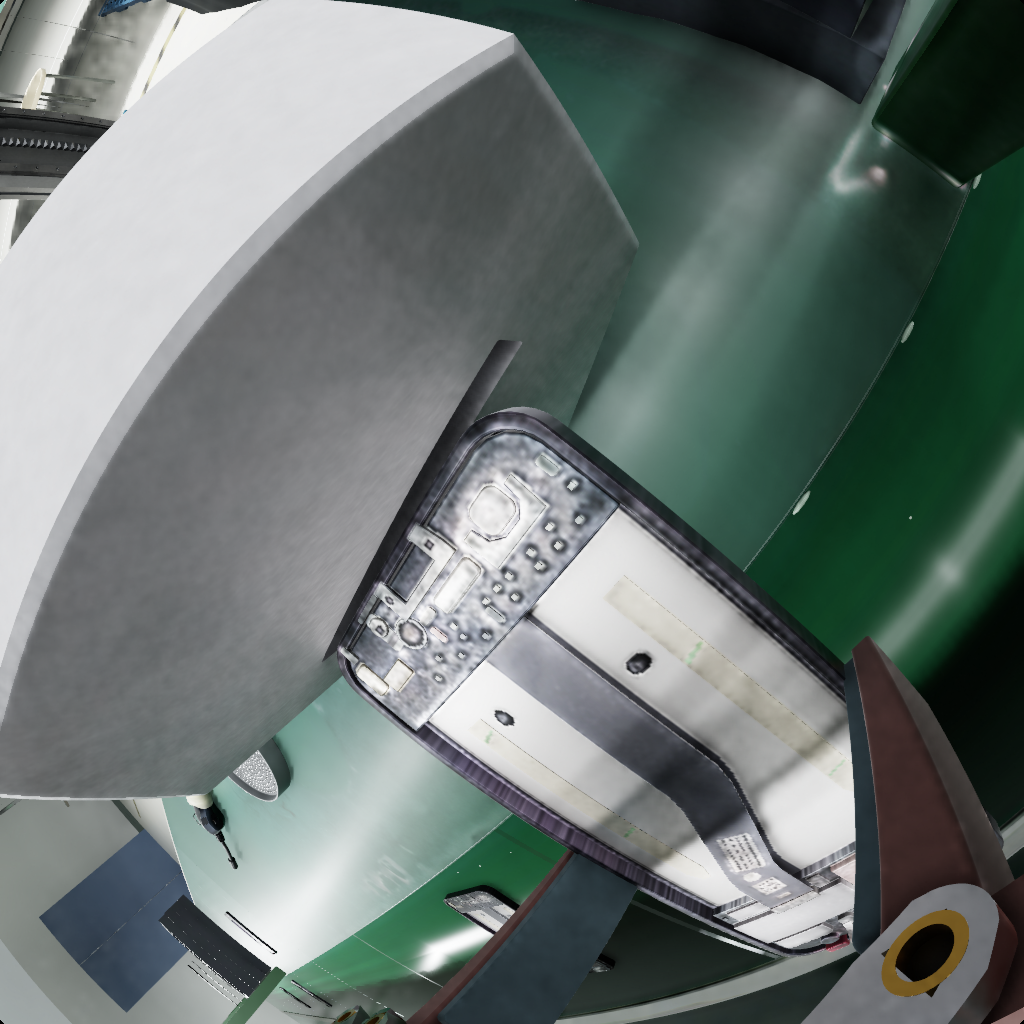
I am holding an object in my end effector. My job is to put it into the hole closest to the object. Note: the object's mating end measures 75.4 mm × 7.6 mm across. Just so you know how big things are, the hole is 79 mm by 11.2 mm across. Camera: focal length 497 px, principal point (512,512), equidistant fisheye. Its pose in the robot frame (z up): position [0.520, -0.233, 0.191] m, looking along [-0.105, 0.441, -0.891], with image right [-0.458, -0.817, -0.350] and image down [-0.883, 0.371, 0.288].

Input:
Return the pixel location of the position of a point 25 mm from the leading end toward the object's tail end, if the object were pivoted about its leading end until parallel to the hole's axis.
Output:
(500,636)
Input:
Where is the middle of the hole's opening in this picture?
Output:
(399,530)
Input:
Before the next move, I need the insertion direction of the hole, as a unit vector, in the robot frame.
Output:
[0.89, 0.46, 0.00]
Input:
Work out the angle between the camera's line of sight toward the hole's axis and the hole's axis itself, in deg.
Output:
75.0
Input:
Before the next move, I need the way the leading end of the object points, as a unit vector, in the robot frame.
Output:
[0.90, 0.44, 0.02]
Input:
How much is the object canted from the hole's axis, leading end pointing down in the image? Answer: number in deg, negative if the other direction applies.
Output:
-0.3
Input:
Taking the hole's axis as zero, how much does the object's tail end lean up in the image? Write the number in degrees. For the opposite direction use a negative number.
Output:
-0.3
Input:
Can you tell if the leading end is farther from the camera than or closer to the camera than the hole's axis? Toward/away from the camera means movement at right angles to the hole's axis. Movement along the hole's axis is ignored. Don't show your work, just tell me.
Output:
Farther
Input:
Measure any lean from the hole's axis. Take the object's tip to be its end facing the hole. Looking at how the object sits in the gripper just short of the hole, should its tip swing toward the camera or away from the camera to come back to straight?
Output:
Its tip should swing 1.8° away from the camera.
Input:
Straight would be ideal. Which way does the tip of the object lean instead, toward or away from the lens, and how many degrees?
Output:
Toward the lens, 1.8°
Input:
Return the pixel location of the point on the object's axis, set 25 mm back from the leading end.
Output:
(499,636)
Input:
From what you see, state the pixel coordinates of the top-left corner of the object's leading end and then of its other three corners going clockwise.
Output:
(475,410), (493,405), (349,639), (331,656)
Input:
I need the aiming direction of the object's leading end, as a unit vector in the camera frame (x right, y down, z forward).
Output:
[-0.78, -0.62, 0.08]
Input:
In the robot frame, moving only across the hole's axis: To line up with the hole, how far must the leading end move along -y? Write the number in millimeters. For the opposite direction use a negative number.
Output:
4.2
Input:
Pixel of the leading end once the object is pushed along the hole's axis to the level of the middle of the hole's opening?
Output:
(391,546)
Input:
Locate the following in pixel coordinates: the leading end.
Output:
(396,551)
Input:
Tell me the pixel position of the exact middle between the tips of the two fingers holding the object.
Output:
(736,775)
